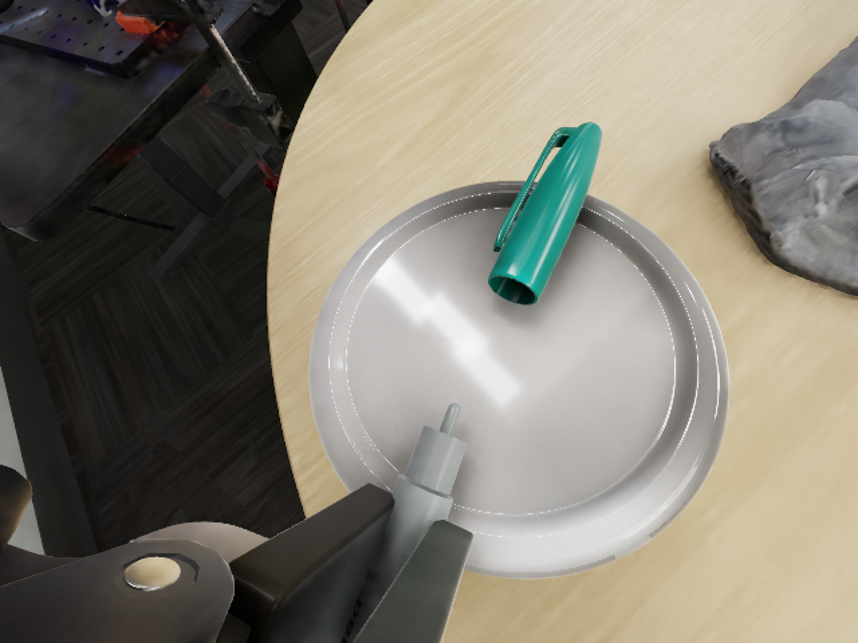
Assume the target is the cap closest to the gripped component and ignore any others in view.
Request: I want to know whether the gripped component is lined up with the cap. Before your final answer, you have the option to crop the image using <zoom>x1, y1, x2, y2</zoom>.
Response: <zoom>150, 213, 580, 643</zoom>
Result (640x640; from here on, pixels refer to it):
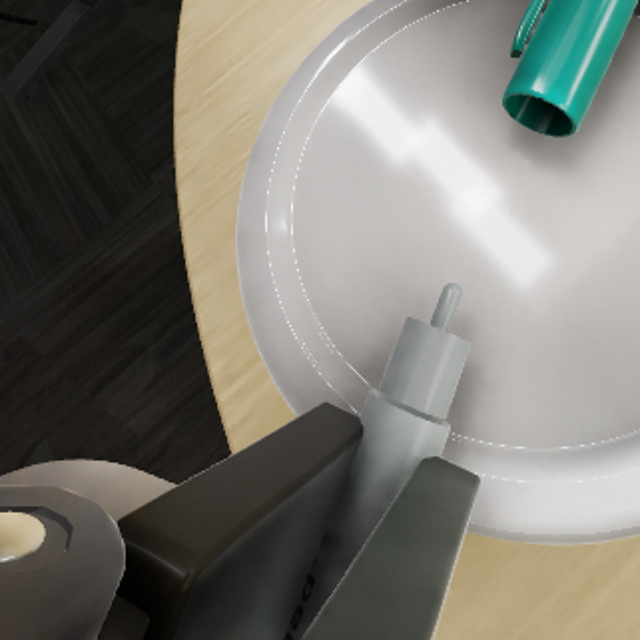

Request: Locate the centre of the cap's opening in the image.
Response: (538, 115)

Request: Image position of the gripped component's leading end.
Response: (455, 283)

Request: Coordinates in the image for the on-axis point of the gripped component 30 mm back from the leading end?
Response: (369, 518)

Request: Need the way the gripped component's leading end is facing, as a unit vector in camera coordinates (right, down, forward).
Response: [0.37, -0.88, 0.31]

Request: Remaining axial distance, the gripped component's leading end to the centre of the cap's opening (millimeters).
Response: 28 mm

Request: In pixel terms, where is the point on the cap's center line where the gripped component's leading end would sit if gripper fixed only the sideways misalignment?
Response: (456, 283)

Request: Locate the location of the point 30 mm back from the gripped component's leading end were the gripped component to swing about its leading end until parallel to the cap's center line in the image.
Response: (348, 503)

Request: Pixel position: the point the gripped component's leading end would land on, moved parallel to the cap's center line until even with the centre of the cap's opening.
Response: (537, 115)

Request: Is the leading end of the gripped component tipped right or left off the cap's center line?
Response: left

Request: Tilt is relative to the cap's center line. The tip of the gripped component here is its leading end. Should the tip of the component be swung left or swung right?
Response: It should be swung right.
